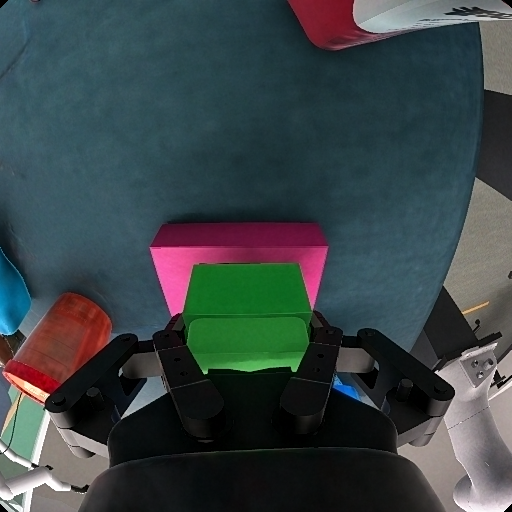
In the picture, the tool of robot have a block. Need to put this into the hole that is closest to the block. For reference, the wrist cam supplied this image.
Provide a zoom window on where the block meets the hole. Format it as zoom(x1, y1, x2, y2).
zoom(140, 130, 370, 360)
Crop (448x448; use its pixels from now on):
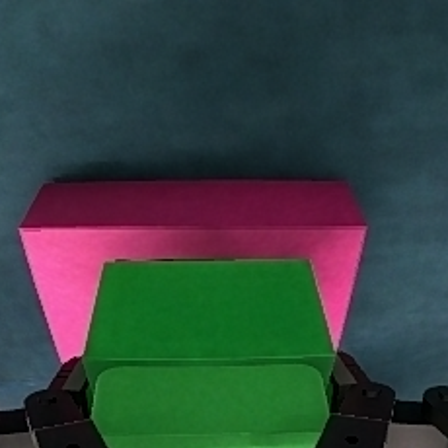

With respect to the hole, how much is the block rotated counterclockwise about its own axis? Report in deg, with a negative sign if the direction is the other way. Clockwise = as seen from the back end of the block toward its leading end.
0

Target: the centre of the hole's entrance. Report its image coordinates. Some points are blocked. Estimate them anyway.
(208, 324)

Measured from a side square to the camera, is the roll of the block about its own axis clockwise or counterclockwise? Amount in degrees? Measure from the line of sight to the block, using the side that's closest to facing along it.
0 degrees

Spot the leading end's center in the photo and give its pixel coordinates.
(207, 331)

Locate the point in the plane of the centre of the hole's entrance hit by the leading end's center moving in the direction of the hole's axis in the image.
(208, 284)

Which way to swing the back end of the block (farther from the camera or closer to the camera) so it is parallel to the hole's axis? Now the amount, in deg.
0 degrees

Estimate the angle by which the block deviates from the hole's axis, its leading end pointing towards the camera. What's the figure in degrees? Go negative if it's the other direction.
0

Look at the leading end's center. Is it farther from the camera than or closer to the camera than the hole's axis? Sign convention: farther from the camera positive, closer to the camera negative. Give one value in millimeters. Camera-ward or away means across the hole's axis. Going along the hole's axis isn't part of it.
-22

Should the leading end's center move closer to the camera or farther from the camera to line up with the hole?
Farther

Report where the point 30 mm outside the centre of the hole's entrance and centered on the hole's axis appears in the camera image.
(208, 383)

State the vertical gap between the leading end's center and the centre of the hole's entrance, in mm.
24

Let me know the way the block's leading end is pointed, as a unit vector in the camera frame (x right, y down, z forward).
[-0.04, -0.61, 0.79]

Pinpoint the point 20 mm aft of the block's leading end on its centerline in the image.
(208, 378)

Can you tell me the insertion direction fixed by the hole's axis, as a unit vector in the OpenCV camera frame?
[-0.02, -0.60, 0.80]
